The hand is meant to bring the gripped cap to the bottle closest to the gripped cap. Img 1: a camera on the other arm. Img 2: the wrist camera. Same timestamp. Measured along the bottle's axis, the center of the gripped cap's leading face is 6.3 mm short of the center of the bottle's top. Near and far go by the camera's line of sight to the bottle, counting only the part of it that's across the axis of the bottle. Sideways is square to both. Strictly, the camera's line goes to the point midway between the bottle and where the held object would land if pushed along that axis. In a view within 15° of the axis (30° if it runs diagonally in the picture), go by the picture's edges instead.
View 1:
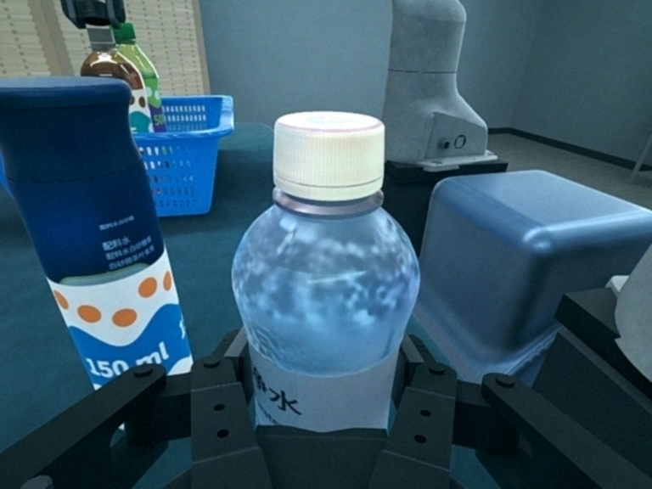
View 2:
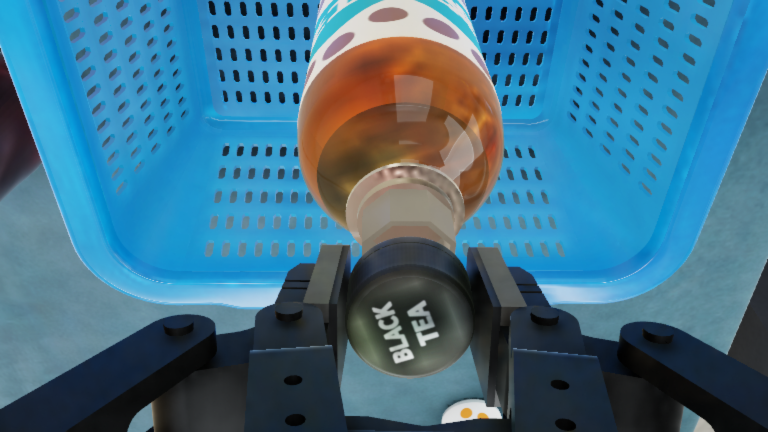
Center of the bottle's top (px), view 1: [99, 28]
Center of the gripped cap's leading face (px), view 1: [96, 21]
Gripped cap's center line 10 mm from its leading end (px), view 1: [94, 10]
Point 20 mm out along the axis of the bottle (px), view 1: [94, 6]
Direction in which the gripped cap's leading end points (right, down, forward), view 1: [0.07, 0.96, 0.26]
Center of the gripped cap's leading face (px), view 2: [408, 291]
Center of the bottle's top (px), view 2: [407, 257]
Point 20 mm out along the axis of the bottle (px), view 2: [411, 316]
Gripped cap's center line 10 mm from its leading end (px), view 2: [409, 312]
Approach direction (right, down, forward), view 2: [-0.01, -0.61, 0.79]
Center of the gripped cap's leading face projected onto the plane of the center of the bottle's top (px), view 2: [407, 274]
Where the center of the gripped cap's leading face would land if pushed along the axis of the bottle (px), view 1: [98, 28]
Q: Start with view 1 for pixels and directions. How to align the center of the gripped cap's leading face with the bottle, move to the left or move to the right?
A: Right
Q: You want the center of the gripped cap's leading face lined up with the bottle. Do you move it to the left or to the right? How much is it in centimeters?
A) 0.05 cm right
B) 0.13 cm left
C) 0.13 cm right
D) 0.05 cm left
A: C
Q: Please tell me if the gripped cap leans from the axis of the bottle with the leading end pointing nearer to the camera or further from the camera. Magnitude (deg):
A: Nearer, 15°
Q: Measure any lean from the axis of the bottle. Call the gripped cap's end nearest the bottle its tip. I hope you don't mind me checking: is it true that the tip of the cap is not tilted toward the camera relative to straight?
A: No
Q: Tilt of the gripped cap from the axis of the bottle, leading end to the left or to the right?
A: Left
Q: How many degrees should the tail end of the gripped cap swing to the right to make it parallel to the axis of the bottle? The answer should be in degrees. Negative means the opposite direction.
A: -2
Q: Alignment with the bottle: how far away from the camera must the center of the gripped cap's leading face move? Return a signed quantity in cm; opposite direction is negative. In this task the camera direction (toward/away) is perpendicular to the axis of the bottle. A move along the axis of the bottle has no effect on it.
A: 0.53
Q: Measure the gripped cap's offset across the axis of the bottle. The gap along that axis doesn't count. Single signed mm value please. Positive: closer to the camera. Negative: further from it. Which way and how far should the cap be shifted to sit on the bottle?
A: -5.3
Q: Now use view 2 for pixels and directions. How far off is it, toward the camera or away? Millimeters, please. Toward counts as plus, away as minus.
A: -5.5 mm
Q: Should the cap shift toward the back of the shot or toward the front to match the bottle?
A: Toward the front
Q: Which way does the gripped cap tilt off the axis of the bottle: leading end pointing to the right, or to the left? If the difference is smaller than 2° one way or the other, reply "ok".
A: ok
